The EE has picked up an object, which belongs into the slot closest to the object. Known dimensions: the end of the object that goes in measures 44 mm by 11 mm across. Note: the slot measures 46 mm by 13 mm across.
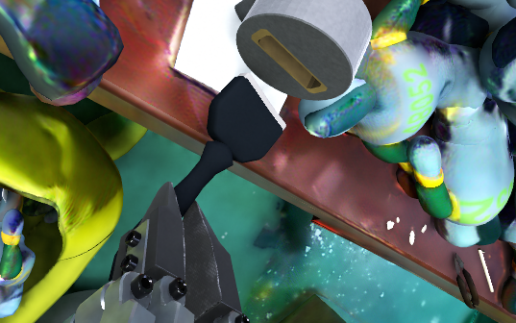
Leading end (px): [264, 100]
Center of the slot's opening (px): [290, 64]
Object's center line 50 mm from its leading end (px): [208, 165]
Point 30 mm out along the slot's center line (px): [268, 105]
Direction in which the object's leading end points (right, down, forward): [0.62, -0.71, 0.33]
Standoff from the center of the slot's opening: 25.9 mm
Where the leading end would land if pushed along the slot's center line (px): [283, 66]
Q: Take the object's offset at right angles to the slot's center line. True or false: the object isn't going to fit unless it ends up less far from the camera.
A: True
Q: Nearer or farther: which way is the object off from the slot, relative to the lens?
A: Farther
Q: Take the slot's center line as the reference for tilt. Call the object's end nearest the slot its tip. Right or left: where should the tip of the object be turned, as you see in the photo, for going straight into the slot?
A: left
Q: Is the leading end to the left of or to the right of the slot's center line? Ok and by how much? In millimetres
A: Left, 3.1 mm
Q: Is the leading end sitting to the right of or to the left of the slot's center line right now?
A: Left
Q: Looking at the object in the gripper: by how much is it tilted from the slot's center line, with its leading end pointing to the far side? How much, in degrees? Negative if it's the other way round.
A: 2
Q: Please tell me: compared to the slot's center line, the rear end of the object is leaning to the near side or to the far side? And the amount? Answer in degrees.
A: Near side, 2 deg
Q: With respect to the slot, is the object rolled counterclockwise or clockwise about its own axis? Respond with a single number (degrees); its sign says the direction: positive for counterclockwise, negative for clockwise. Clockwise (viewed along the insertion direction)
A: -9
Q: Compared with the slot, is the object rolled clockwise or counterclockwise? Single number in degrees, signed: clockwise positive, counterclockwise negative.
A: 9
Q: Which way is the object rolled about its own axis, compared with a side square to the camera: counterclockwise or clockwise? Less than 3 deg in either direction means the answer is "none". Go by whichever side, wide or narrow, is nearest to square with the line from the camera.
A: Clockwise
